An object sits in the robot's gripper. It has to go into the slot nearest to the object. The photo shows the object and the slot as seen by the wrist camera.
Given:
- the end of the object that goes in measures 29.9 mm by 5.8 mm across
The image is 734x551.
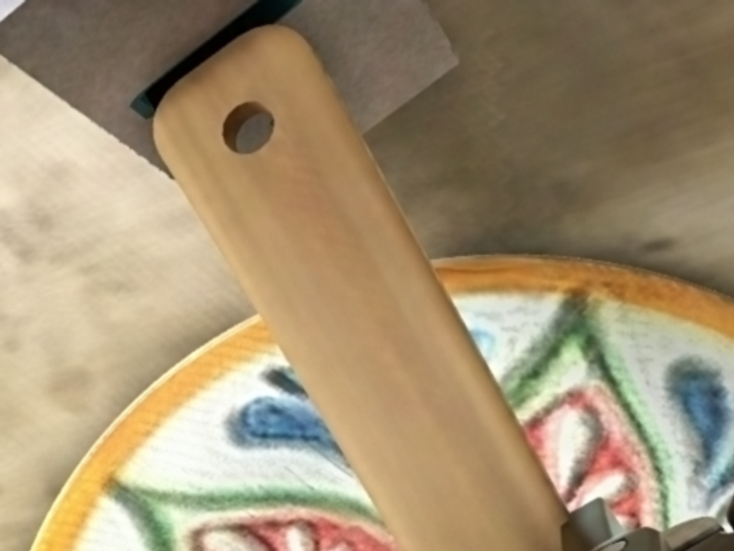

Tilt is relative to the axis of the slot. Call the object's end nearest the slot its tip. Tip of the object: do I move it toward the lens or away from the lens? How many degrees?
Away from the lens, 6.5°
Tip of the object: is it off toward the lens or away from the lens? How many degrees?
Toward the lens, 6.5°
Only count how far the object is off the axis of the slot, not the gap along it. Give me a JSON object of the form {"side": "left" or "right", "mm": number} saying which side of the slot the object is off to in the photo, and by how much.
{"side": "left", "mm": 1.9}
